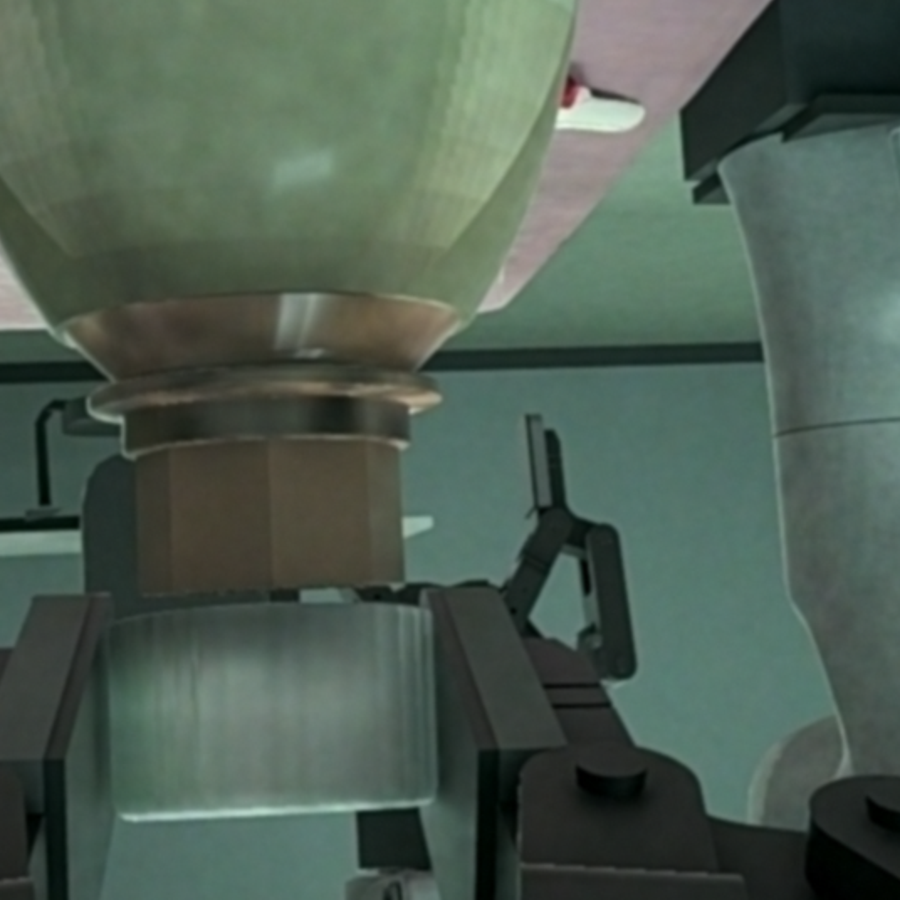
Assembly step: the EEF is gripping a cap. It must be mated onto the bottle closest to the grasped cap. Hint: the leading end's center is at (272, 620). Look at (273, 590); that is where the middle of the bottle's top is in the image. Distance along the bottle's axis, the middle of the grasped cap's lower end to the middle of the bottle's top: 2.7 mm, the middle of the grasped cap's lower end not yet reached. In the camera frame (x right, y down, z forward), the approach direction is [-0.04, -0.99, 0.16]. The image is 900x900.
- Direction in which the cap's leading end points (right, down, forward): [-0.05, -0.96, 0.26]
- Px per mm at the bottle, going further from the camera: 0.2
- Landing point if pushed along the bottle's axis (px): (271, 590)
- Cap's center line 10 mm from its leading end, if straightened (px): (276, 736)
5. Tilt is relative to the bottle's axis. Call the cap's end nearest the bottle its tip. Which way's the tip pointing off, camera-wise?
Away from the camera.
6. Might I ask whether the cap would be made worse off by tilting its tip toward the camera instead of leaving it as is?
No
